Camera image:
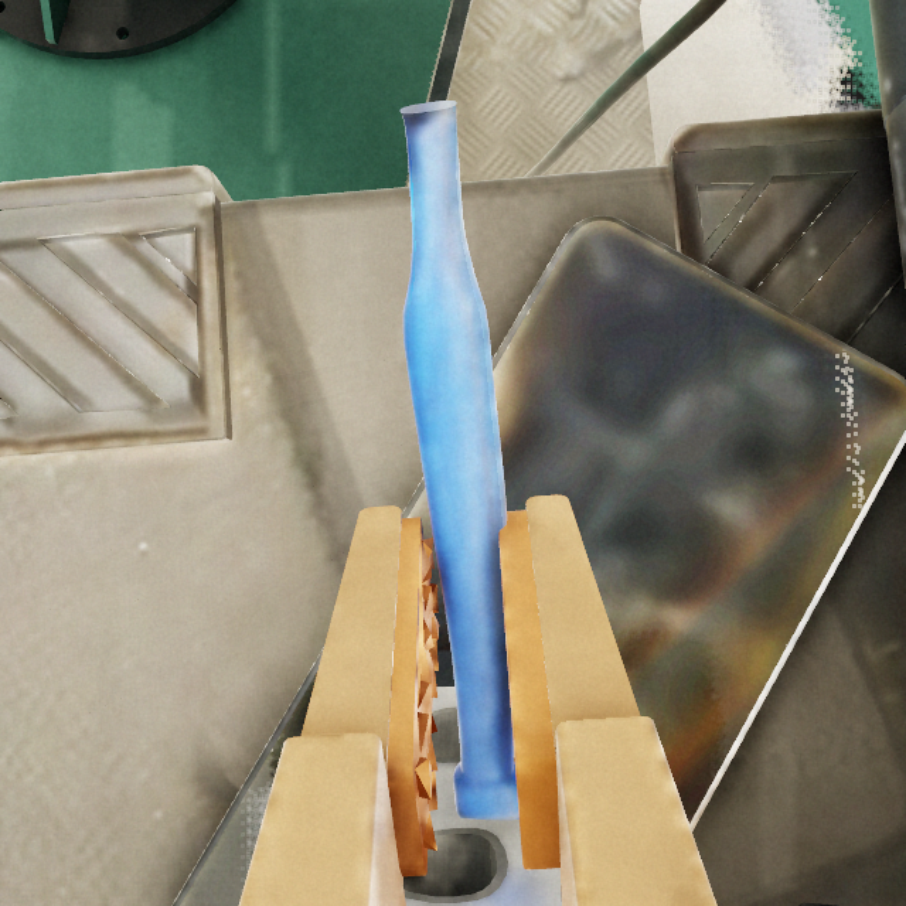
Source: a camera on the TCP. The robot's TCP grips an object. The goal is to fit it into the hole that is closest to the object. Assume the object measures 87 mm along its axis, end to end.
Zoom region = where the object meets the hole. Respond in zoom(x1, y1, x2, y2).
zoom(330, 516, 720, 906)
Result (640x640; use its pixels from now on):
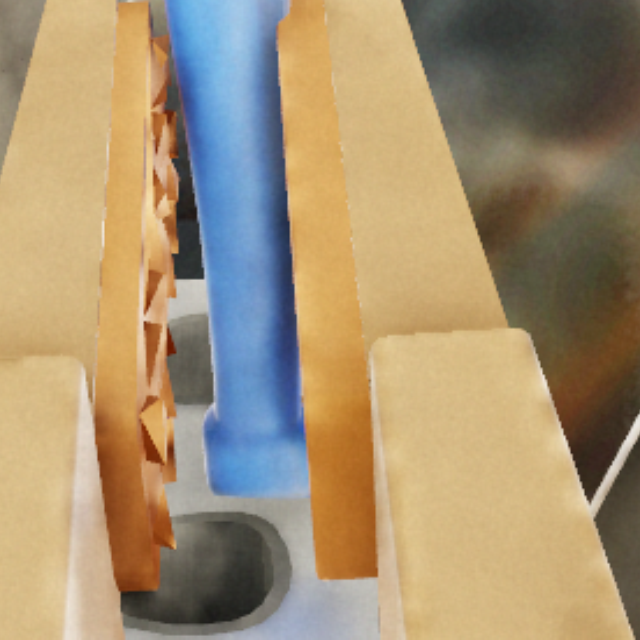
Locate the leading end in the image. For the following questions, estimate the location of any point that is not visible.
(264, 495)
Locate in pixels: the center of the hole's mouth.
(189, 571)
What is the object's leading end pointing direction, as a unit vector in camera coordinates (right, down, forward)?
[0.08, 0.84, 0.54]
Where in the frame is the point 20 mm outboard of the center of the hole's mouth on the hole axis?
(166, 368)
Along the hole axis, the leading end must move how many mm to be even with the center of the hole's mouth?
4.8 mm
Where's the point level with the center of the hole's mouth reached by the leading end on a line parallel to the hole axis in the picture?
(268, 541)
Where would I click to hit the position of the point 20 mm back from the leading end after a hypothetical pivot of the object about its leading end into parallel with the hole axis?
(247, 286)
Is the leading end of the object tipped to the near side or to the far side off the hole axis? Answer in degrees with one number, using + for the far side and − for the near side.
+5
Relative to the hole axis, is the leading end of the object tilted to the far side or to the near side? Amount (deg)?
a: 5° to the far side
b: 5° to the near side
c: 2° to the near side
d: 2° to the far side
a
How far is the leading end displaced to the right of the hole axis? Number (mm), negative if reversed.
+6.2
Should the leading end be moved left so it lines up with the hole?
Yes
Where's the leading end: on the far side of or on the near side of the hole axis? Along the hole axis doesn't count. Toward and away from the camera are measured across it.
Far side
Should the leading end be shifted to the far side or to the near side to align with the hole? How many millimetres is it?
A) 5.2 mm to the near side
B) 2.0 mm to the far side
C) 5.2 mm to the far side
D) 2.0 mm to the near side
D
